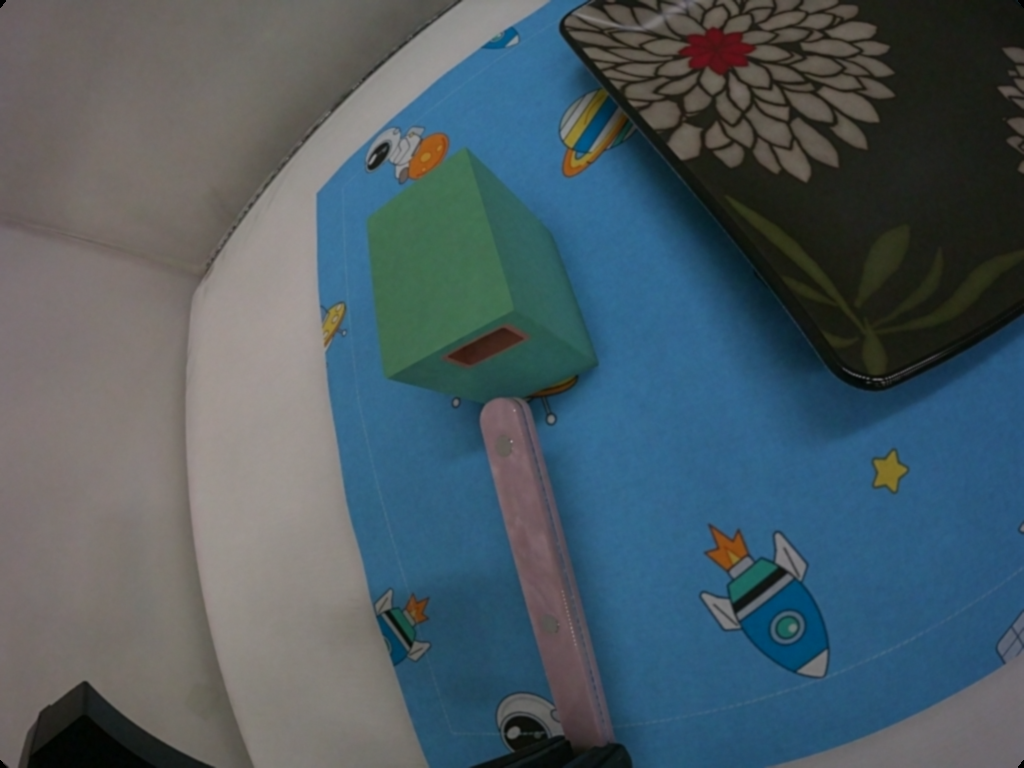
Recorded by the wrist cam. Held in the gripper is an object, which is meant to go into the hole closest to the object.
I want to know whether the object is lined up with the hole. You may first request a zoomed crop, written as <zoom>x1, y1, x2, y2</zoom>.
<zoom>300, 270, 610, 580</zoom>
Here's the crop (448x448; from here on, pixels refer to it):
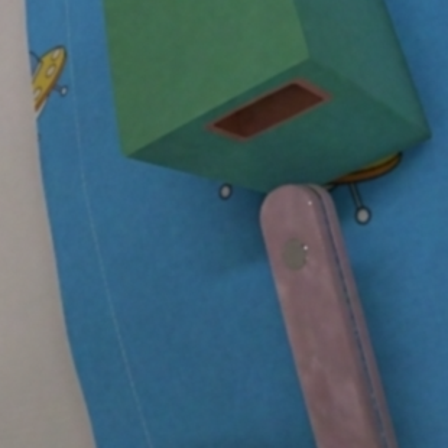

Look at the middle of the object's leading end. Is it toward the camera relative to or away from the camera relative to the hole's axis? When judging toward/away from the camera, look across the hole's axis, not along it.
Away

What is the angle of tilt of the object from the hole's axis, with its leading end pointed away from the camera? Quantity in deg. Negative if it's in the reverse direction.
-6

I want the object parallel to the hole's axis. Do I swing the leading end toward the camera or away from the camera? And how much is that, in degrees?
Away, 6°

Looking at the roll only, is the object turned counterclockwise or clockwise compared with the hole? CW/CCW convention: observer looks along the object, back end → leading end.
Counterclockwise

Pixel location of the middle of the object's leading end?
(289, 186)

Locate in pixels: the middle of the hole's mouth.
(268, 112)

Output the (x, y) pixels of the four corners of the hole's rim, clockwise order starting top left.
(210, 125), (293, 81), (326, 99), (247, 138)

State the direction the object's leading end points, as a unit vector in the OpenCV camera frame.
[-0.25, -0.94, 0.23]

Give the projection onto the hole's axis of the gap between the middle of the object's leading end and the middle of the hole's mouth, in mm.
12.3 mm

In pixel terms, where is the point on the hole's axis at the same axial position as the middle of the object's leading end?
(284, 177)

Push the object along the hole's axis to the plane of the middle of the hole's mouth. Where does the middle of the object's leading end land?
(273, 123)
